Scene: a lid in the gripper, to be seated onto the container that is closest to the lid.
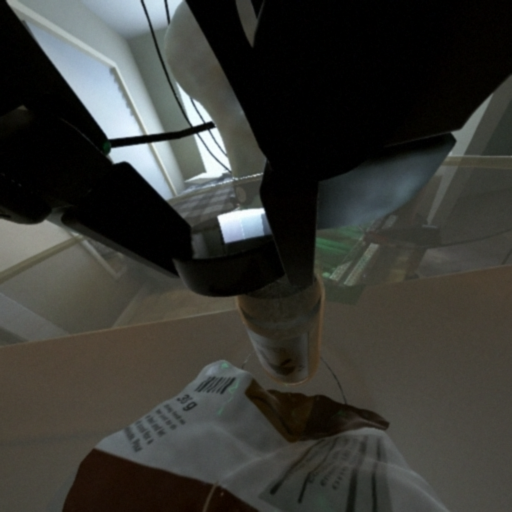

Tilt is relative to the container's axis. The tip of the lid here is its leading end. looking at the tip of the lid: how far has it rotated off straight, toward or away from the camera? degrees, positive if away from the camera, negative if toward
-5.0°
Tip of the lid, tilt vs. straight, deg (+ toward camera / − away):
5.0°
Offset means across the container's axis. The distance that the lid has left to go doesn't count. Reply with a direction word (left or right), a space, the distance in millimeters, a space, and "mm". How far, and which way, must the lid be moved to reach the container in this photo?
right 12.7 mm
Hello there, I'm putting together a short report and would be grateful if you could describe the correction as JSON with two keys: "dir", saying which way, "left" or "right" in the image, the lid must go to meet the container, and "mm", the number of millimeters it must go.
{"dir": "right", "mm": 12.7}
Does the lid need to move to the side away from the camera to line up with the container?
Yes
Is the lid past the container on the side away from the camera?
No
